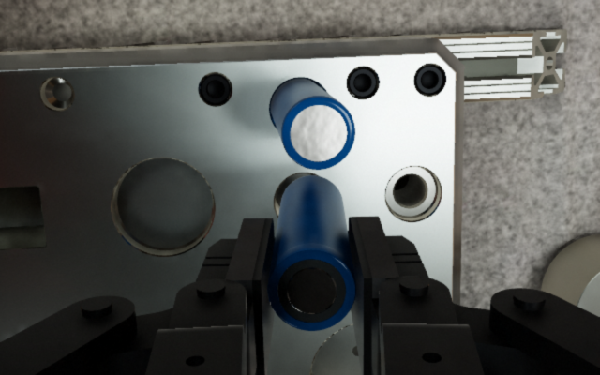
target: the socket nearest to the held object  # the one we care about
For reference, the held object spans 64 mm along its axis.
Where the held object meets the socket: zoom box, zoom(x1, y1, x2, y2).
zoom(210, 120, 390, 300)
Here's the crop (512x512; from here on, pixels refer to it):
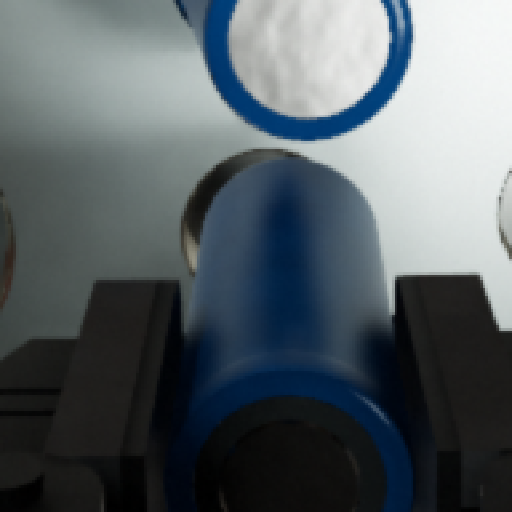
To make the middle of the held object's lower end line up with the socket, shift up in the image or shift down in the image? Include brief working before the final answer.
Leading end at [289, 241], socket at [267, 233]
Gap along the axis ≈ 18.9 mm
Pushed straight in, it lands at [271, 199]
Its miss has a component of 33.8 px up in the image
Scale that way ≈ 8.7 px/mm
Offset = 33.8 / 8.7 = 3.9 mm
Final answer: Down
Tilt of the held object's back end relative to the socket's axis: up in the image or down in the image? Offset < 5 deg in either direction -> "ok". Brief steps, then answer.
Leading end at [289, 241]
50 mm back along its center line: [289, 418]
If it were straight, that would be at [360, 402]
The difference has a component of 15.3 px down in the image
At about 12.21 px/mm, that's 15.3 / 12.21 = 1.3 mm
Its back end leans asin(1.3 / 50) = 1° that way, so its leading end points up in the image
Final answer: ok
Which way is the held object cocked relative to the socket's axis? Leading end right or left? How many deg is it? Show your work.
Leading end at [289, 241]
50 mm back along its center line: [289, 418]
If it were straight, that would be at [360, 402]
The difference has a component of 70.2 px left
At about 12.77 px/mm, that's 70.2 / 12.77 = 5.5 mm
Its back end leans asin(5.5 / 50) = 6° that way, so its leading end points right
Final answer: 6 deg right
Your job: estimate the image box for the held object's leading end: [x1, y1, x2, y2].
[201, 155, 378, 325]
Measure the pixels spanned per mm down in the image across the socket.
8.7
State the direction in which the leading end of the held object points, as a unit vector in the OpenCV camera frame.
[0.02, -0.25, 0.97]
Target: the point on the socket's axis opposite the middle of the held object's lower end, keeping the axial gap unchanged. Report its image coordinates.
[285, 278]
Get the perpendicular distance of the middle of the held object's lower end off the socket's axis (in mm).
3.9
